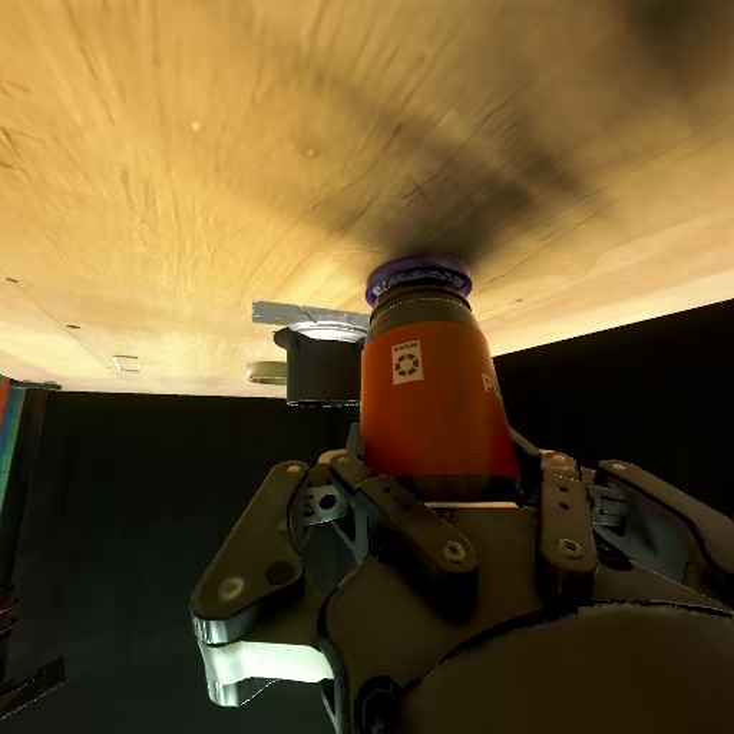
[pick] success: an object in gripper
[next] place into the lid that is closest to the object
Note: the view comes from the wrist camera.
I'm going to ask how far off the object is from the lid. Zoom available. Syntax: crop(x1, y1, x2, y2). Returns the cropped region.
crop(190, 180, 540, 530)
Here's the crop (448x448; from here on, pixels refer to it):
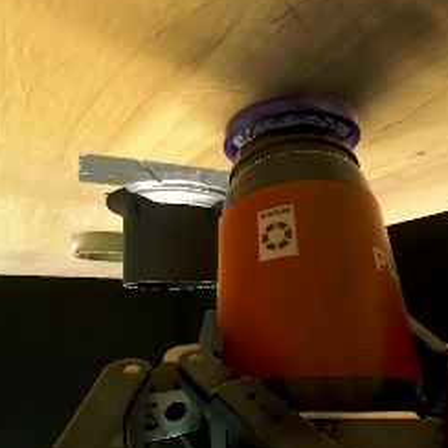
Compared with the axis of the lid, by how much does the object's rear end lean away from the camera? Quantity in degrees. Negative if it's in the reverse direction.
-17
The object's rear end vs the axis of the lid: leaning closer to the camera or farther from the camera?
closer
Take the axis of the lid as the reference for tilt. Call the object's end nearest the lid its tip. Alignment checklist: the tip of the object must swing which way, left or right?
right
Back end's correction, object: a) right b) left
b
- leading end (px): [291, 166]
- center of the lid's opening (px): [289, 146]
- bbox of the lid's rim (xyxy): [230, 115, 352, 169]
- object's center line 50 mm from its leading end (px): [300, 257]
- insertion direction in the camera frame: [-0.02, -0.98, 0.20]
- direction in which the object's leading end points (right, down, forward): [0.00, -0.88, 0.48]
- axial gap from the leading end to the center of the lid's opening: 1.0 cm
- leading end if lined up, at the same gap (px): [290, 165]
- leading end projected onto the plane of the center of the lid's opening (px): [290, 147]
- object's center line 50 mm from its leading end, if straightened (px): [297, 266]
